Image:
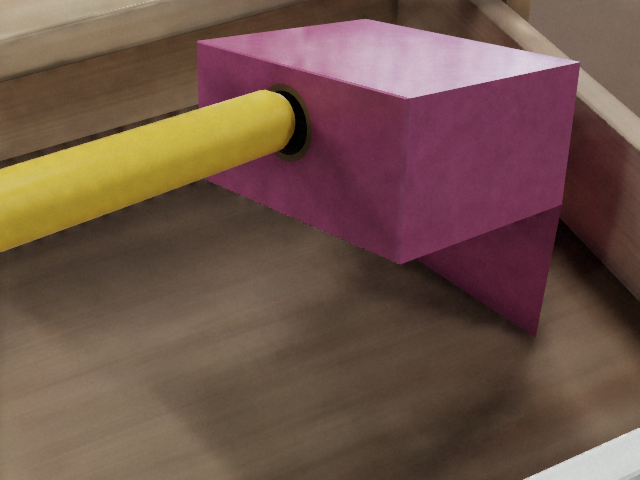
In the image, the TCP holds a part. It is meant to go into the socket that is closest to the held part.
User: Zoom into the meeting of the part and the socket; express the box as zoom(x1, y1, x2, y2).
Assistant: zoom(50, 0, 370, 320)
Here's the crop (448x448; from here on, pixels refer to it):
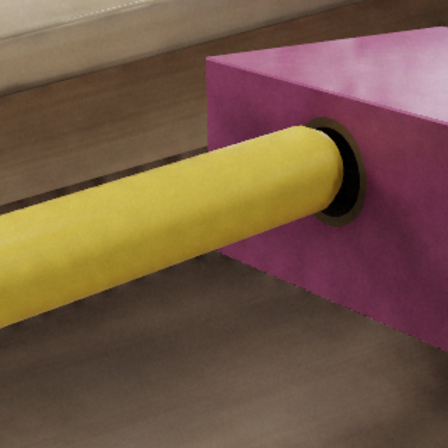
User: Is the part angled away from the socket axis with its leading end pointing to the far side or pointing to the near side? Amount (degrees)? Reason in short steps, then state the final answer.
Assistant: Leading end at (320, 163)
50 mm back along its center line: (66, 249)
If it were straight, that would be at (53, 218)
The difference has a component of 3.4 px to the near side
At about 3.22 px/mm, that's 3.4 / 3.22 = 1.1 mm
Its back end leans asin(1.1 / 50) = 1° that way, so its leading end points to the far side
Final answer: far side, 1°
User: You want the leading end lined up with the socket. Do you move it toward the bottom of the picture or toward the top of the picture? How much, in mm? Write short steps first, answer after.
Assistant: Leading end at (320, 163), socket at (329, 172)
Gap along the axis ≈ 1.2 mm
Pushed straight in, it lands at (325, 162)
Its miss has a component of 10.7 px toward the top of the picture
Scale that way ≈ 5.99 px/mm
Offset = 10.7 / 5.99 = 1.8 mm
Final answer: down, 1.8 mm
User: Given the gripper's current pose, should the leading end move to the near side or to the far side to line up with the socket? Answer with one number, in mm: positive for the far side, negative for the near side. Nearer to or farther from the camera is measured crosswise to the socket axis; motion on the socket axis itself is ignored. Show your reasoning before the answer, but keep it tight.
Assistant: Leading end at (320, 163), socket at (329, 172)
Gap along the axis ≈ 1.2 mm
Pushed straight in, it lands at (325, 162)
Its miss has a component of 1.1 px to the far side
Scale that way ≈ 3.71 px/mm
Offset = 1.1 / 3.71 = 0.3 mm
Final answer: -0.3
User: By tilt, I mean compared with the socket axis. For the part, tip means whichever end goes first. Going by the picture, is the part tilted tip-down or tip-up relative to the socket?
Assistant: tip-up
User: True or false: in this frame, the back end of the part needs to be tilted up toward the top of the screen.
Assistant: True
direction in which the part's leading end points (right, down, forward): [0.71, -0.33, 0.63]
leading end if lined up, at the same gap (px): (323, 173)
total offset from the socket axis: 1.8 mm
